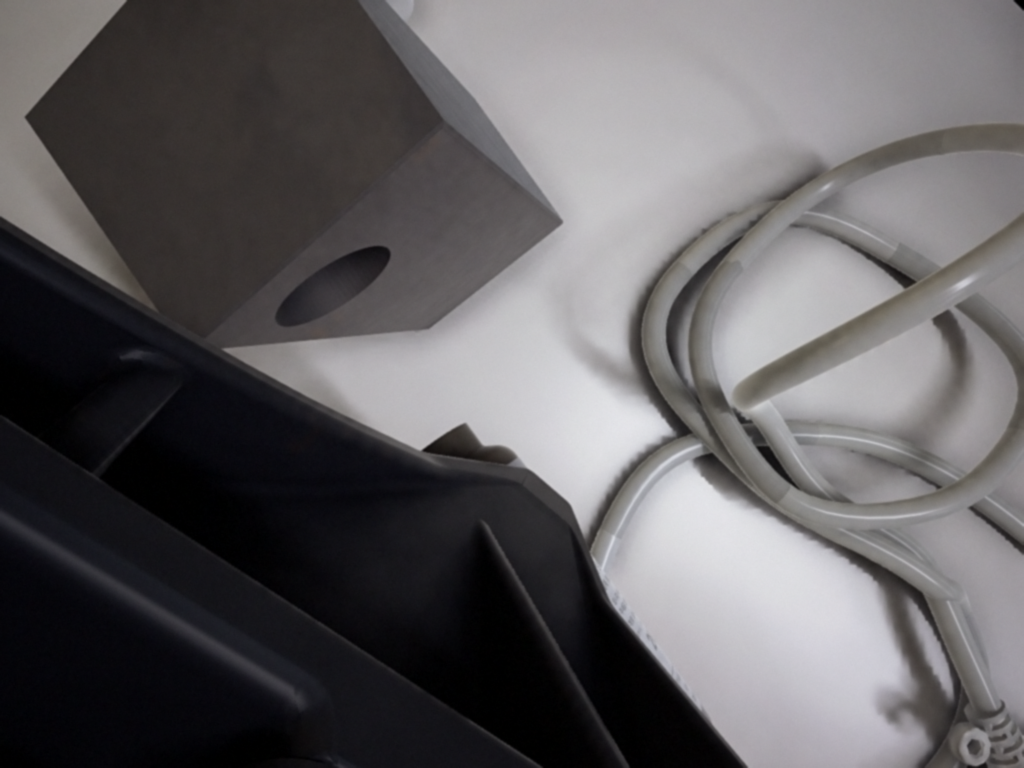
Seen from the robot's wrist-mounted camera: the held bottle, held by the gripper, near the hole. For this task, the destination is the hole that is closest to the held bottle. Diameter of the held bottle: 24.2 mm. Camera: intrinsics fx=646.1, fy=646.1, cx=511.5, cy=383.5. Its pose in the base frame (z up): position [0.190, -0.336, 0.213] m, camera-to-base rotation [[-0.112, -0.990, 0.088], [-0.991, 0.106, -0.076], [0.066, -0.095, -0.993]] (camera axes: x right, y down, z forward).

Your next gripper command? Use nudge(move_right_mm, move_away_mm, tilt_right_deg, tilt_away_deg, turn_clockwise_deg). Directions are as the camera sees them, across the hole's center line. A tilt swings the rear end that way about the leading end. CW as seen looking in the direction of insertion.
nudge(2.5, 1.6, -1, 4, 0)
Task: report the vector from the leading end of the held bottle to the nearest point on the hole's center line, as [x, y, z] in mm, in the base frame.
[1.2, -2.1, -1.7]
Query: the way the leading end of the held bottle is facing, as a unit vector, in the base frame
[0.86, 0.50, -0.08]
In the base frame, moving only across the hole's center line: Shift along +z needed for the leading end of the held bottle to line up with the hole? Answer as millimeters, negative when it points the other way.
-2
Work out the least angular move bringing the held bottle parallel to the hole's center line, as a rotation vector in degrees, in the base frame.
[2, -4, -1]
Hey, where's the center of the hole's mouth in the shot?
(334, 287)
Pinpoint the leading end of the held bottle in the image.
(431, 448)
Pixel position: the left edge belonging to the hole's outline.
(277, 324)
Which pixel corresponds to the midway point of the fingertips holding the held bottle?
(488, 530)
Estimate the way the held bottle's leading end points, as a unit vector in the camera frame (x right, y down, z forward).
[-0.60, -0.80, 0.11]
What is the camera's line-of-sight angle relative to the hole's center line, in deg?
72.2
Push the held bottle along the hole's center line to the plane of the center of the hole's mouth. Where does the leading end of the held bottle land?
(321, 292)
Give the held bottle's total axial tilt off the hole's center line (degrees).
4.5
